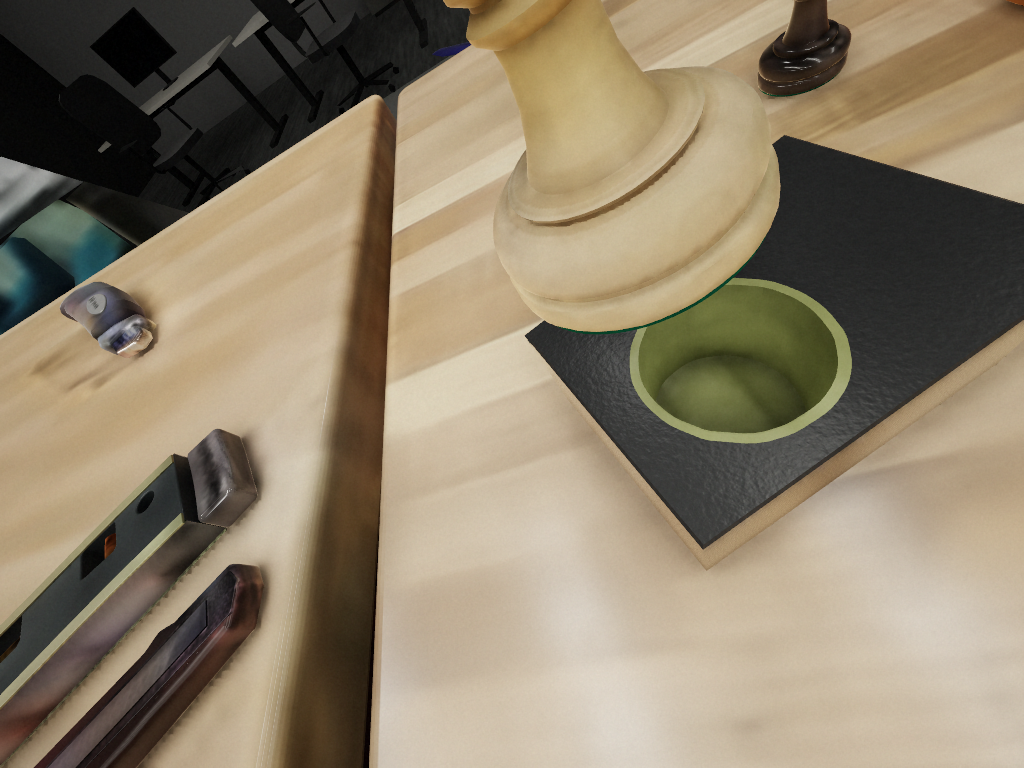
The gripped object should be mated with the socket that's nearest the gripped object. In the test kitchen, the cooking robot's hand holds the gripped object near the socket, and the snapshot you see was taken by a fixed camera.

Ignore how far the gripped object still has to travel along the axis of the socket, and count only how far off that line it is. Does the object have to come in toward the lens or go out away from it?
out

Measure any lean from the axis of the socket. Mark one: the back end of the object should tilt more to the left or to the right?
right

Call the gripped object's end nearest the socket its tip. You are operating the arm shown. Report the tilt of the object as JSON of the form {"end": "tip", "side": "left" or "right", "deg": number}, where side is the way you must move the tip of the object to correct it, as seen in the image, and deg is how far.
{"end": "tip", "side": "left", "deg": 8}

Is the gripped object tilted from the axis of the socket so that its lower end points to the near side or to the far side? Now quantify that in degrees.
near side, 1°
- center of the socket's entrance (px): x=727, y=352
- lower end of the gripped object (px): x=629, y=233
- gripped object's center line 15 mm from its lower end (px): x=581, y=116
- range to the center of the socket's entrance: 8.4 cm
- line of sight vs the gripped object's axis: 51°
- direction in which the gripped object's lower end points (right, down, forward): [0.52, 0.46, 0.72]
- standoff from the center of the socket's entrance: 37 mm
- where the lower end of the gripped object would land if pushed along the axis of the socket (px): x=661, y=376
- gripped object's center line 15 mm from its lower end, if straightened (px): x=602, y=108
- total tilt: 8°
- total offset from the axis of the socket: 13 mm
